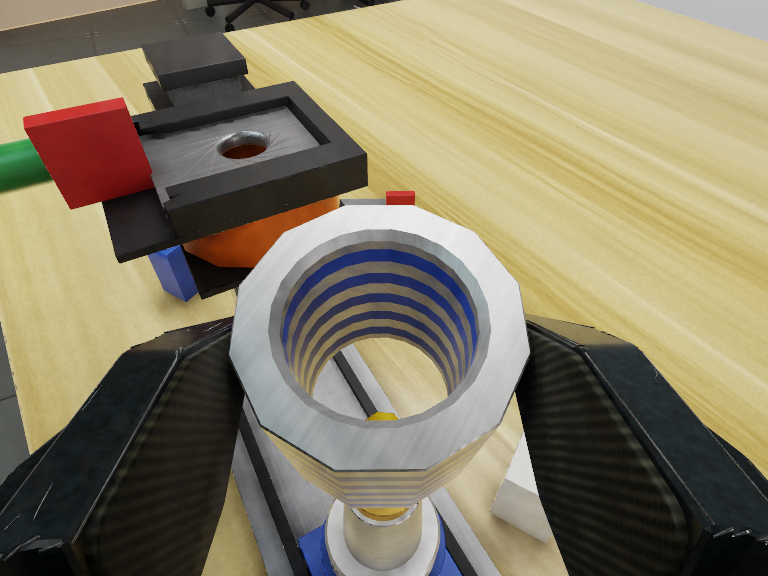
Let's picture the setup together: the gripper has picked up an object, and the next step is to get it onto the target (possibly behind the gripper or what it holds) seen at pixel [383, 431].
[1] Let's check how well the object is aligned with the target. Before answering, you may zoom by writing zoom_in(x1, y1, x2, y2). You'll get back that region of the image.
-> zoom_in(130, 176, 530, 576)
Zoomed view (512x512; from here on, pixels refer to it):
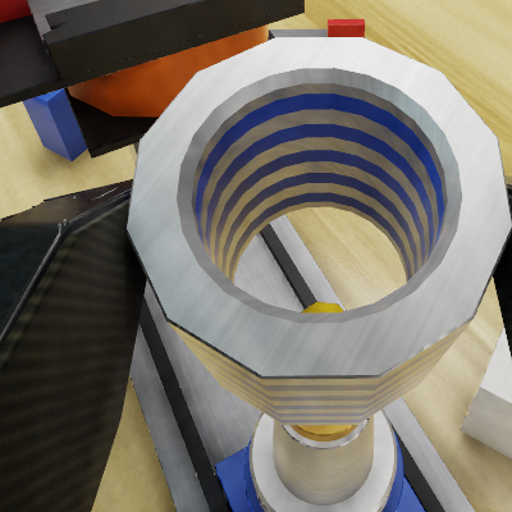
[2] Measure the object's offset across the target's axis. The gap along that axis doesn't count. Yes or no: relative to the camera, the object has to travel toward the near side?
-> No
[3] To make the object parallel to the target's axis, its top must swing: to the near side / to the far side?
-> far side
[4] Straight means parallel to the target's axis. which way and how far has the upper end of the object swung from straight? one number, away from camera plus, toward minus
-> -13°
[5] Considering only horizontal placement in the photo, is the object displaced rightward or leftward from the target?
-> It's displaced leftward.
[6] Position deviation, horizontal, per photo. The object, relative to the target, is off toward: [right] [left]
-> Left
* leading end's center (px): (320, 288)
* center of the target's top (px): (324, 326)
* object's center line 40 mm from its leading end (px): (319, 194)
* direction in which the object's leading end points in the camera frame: [-0.01, 0.51, 0.86]
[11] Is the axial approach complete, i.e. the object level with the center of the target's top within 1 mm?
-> no
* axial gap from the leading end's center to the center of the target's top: 18.4 mm
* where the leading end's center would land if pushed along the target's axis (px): (320, 335)
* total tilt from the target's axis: 13°
